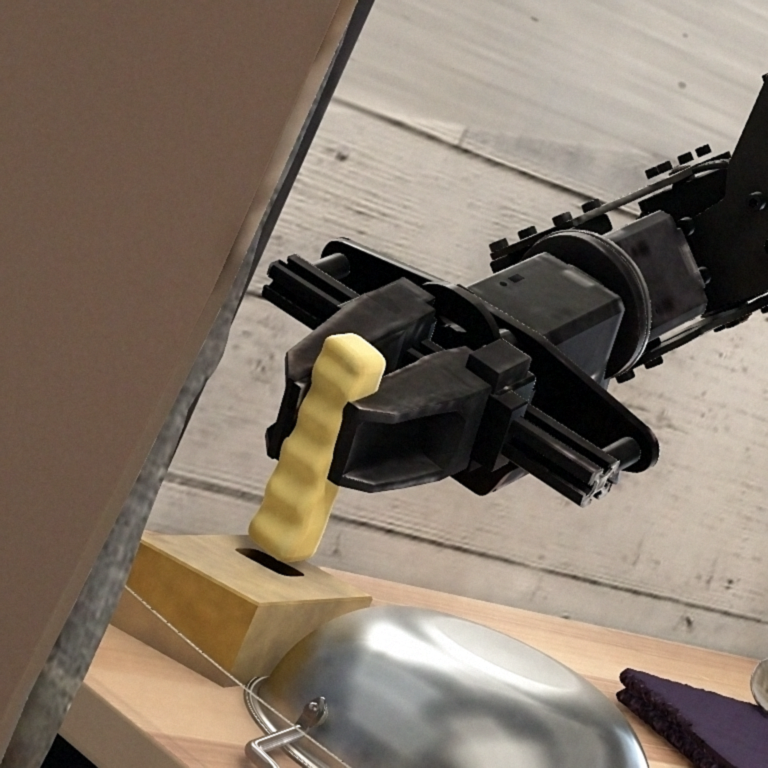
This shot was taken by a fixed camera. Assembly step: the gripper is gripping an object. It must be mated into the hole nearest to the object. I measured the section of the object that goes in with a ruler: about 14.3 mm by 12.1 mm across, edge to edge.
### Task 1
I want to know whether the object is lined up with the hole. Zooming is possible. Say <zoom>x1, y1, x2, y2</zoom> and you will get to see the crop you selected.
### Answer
<zoom>140, 300, 450, 610</zoom>
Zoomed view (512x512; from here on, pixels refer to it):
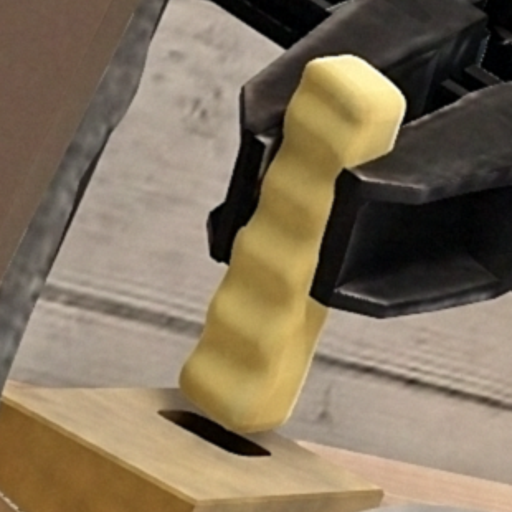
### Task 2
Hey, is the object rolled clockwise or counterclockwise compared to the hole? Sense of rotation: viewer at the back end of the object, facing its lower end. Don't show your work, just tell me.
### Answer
clockwise
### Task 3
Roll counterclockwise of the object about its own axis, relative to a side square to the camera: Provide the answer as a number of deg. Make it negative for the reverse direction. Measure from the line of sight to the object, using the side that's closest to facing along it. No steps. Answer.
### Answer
-35
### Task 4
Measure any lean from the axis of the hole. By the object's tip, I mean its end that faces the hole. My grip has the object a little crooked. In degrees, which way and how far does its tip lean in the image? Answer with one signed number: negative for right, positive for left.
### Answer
-2°
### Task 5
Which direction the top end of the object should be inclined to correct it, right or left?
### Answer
It should be inclined to the right.
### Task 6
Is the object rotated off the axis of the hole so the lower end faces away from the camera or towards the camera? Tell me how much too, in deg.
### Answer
16 degrees away
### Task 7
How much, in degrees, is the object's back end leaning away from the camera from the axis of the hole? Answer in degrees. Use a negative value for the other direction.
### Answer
-16
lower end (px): (228, 411)
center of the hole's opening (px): (214, 433)
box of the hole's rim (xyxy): [156, 410, 271, 456]
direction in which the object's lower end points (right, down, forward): [-0.34, 0.85, 0.40]
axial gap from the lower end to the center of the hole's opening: 3.5 mm
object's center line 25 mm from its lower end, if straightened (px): (297, 247)
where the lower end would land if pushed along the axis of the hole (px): (219, 434)
